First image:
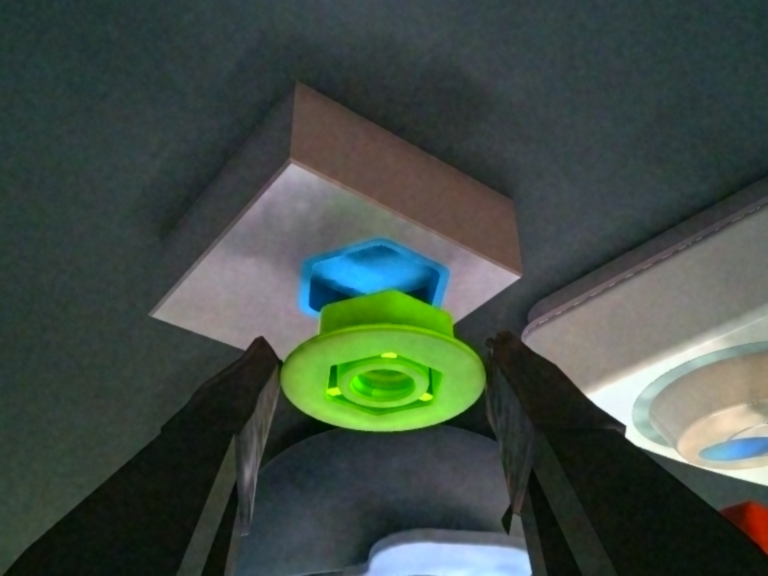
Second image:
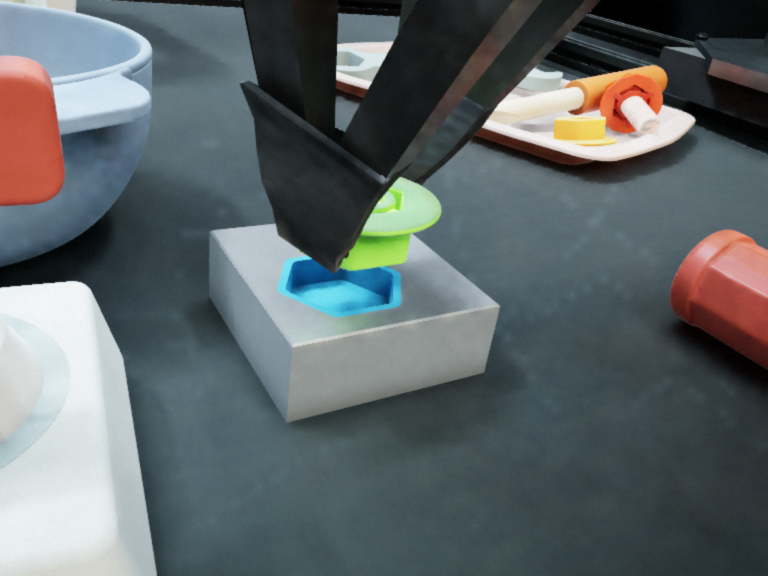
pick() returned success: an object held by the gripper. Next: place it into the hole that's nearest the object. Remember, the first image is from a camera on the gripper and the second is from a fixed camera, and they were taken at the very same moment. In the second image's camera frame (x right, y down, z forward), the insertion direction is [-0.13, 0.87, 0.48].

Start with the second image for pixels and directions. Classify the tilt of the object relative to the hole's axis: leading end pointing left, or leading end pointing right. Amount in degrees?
0.3° right

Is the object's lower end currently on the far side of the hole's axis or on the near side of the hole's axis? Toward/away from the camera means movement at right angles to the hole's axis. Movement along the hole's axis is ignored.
near side

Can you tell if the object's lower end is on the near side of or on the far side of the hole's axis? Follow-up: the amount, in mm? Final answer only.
3 mm to the near side

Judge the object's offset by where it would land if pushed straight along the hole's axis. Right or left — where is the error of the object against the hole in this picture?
Right

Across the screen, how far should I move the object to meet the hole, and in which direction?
2 mm to the left

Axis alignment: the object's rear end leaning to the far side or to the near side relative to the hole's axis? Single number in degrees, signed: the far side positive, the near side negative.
0.7

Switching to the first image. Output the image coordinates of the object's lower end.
(383, 330)

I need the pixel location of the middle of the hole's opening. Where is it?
(372, 290)

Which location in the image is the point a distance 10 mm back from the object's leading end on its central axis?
(383, 376)

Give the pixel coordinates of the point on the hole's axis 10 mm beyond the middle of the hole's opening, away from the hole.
(373, 332)

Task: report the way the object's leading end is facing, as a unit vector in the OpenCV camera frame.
[0.00, -0.81, 0.59]

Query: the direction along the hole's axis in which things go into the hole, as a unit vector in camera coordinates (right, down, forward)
[-0.01, -0.80, 0.60]

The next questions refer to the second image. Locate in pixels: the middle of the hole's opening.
(341, 281)

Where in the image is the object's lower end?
(352, 244)

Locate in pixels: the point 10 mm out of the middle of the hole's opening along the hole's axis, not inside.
(345, 243)

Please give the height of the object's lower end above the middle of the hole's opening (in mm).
11

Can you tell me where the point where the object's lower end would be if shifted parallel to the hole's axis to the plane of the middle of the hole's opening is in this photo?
(347, 288)

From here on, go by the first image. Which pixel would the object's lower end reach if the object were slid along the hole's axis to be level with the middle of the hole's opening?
(382, 282)
